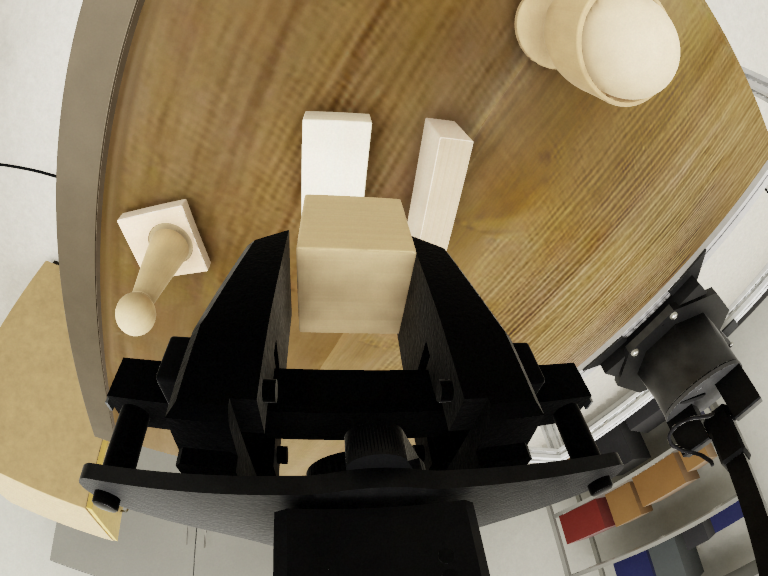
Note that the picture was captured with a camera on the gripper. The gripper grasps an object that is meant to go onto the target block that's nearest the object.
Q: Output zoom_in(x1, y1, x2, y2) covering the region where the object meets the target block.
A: zoom_in(190, 20, 520, 350)
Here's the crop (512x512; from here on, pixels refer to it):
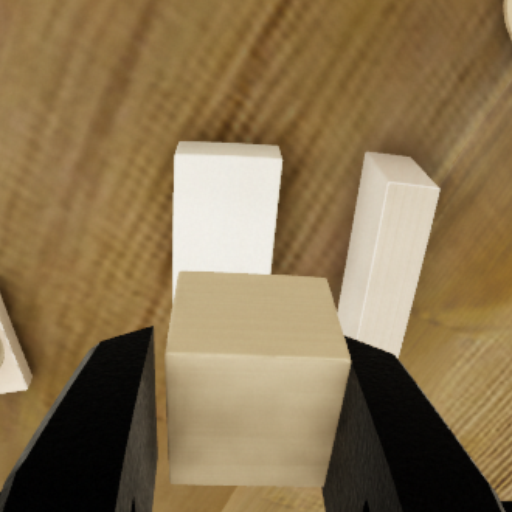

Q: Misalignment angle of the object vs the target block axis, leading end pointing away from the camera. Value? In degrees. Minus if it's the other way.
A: 1.2

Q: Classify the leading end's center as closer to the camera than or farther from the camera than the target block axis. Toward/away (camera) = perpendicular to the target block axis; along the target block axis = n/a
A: Closer

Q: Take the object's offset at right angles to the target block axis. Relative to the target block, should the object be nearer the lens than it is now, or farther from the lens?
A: Farther

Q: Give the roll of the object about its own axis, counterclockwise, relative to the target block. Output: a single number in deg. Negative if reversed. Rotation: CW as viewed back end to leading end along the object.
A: -0.5

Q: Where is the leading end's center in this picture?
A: x=248, y=334

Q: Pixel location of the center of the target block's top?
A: x=222, y=251

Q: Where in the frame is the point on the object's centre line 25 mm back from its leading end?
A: x=252, y=416

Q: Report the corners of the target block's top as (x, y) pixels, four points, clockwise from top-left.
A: x=173, y=153, x=283, y=158, x=265, y=336, x=172, y=334

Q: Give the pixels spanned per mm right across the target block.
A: 3.4

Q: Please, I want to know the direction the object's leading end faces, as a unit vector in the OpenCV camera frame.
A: [-0.10, -0.65, 0.75]

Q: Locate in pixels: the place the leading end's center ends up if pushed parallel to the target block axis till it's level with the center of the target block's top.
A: x=241, y=216

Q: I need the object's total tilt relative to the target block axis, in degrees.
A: 1.2°
